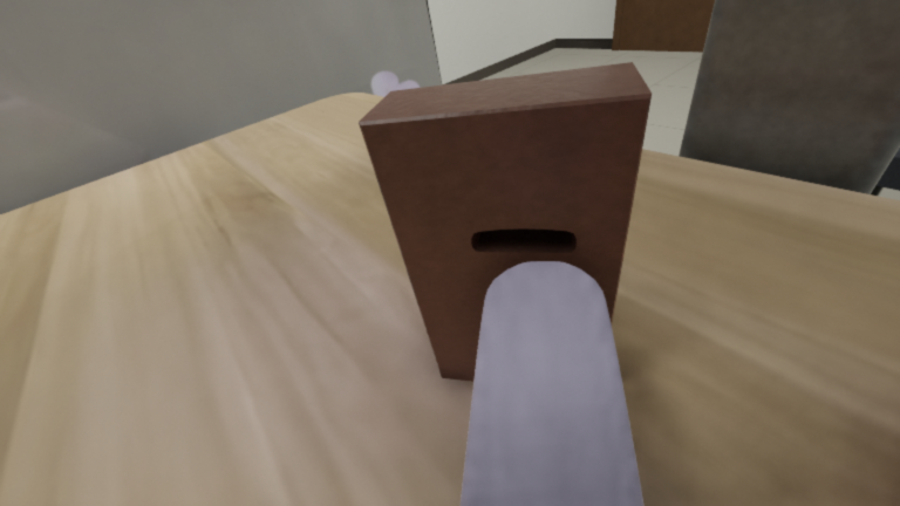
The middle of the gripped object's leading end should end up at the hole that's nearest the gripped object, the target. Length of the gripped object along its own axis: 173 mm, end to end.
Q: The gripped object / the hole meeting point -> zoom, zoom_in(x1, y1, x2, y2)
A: zoom_in(280, 86, 700, 506)
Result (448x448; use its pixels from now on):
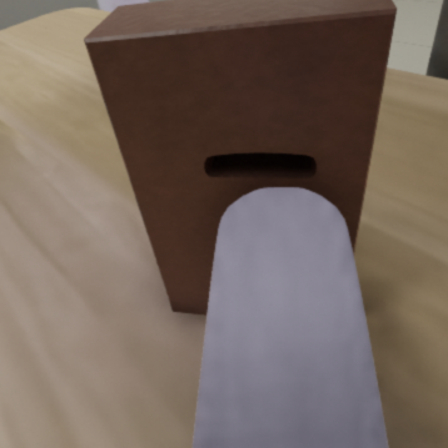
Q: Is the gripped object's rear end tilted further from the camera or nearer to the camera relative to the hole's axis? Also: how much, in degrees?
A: nearer, 4°
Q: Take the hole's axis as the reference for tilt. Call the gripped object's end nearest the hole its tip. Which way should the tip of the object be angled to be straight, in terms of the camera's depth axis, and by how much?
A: Toward the camera, 4°
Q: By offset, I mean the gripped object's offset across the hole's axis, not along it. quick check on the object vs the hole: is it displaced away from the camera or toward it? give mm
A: toward the camera, 5.3 mm
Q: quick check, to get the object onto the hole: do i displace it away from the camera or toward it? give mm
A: away from the camera, 5.3 mm
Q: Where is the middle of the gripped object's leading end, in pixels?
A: [283, 190]
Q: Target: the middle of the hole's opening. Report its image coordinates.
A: [258, 165]
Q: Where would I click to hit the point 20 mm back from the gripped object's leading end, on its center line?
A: [281, 280]
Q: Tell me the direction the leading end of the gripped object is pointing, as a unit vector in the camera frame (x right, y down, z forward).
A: [0.22, -0.58, 0.78]
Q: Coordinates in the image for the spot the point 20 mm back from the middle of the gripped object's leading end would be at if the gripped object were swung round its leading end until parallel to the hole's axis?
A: [280, 287]
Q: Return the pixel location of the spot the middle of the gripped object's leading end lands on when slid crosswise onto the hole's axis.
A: [253, 209]
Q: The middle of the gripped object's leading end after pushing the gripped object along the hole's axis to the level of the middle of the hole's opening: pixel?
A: [284, 146]
